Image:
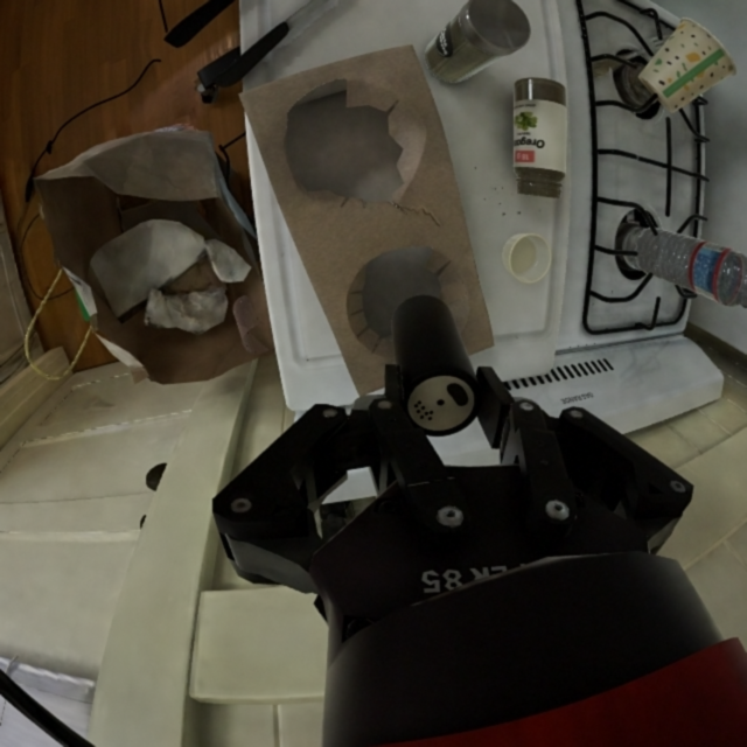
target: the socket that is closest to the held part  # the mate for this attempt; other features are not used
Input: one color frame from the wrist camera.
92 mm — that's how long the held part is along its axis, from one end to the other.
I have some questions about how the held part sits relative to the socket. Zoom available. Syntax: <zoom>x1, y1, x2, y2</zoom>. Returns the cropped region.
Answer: <zoom>300, 230, 590, 520</zoom>
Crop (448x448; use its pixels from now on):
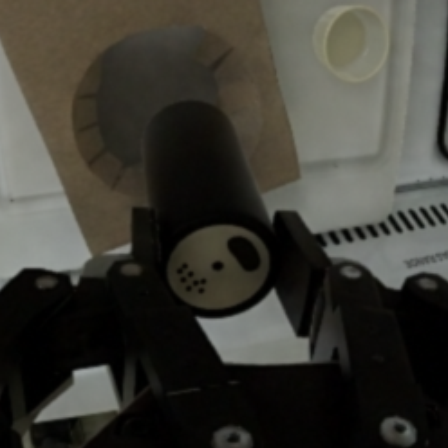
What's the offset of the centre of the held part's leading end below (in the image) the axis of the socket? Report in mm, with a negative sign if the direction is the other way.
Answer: 11
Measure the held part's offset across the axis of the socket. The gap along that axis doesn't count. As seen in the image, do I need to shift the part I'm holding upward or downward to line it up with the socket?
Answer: upward
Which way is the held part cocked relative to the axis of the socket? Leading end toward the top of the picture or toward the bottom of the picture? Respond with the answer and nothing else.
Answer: up
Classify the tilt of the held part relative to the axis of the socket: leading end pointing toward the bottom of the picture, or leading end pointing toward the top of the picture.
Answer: up
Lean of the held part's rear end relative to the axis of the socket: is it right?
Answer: no
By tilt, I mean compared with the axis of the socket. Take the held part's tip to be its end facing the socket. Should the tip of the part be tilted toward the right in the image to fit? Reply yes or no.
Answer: no
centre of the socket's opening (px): [170, 116]
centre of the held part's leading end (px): [189, 144]
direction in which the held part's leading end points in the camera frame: [0.02, -0.51, 0.86]
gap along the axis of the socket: 6 mm
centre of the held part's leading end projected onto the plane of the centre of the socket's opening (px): [185, 139]
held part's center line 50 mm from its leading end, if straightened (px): [229, 193]
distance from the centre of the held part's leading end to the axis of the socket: 13 mm
